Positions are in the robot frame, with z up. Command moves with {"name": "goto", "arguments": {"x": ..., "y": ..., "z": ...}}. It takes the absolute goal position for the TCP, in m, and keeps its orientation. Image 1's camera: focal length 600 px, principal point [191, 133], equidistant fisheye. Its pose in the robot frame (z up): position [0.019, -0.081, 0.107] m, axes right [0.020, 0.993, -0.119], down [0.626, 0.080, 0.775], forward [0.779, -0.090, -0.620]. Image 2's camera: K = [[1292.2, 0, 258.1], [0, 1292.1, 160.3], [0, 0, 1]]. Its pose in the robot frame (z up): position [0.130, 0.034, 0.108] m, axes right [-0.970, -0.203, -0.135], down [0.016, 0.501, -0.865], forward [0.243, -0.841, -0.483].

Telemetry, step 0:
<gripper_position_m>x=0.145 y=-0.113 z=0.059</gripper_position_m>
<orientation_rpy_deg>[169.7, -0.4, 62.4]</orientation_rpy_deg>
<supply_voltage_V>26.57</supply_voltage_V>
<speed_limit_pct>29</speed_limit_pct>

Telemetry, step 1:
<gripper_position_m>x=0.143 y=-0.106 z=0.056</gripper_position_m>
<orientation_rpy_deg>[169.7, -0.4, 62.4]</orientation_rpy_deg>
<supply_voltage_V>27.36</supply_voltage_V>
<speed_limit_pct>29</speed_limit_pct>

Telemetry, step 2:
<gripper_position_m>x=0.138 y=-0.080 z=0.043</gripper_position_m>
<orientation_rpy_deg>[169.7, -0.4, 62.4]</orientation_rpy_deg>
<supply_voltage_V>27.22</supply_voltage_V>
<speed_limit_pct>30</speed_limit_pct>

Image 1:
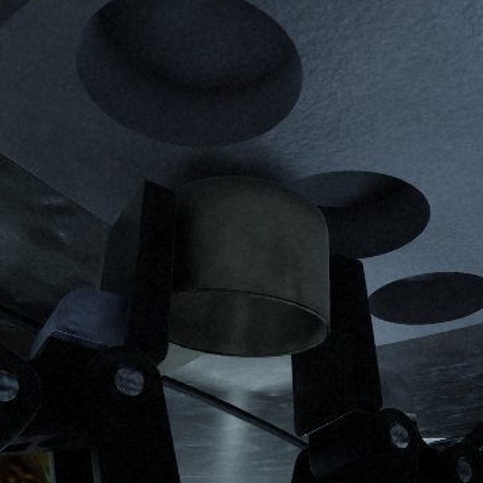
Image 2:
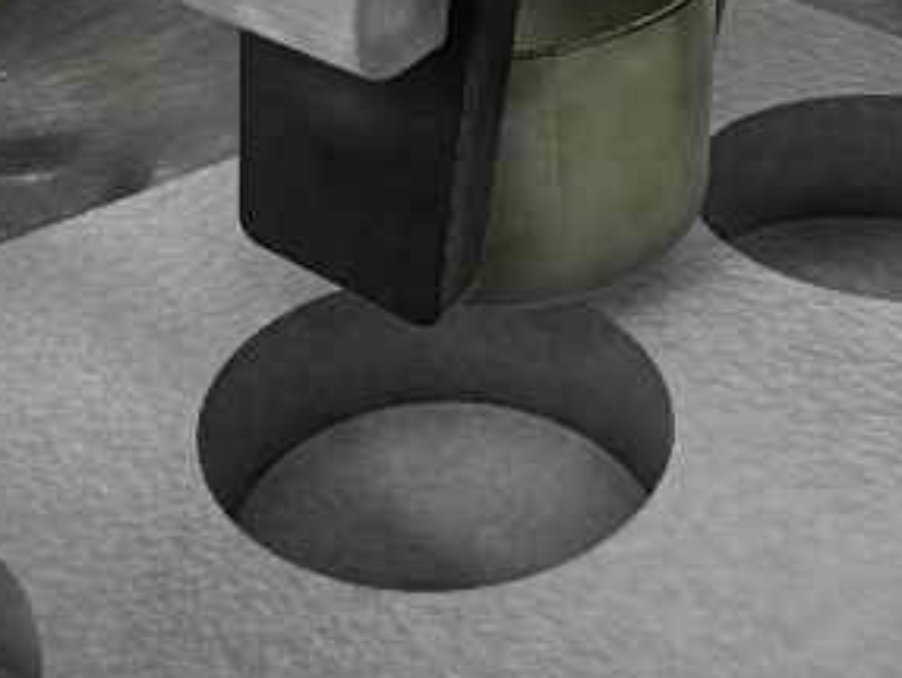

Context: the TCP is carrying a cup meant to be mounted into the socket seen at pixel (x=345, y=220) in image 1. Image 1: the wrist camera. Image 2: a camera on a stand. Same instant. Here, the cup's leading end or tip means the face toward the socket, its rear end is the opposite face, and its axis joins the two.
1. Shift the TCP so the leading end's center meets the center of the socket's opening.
{"name": "goto", "arguments": {"x": 0.144, "y": -0.055, "z": 0.039}}

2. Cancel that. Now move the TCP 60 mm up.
{"name": "goto", "arguments": {"x": 0.138, "y": -0.080, "z": 0.103}}

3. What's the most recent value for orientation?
[169.7, -0.4, 62.4]
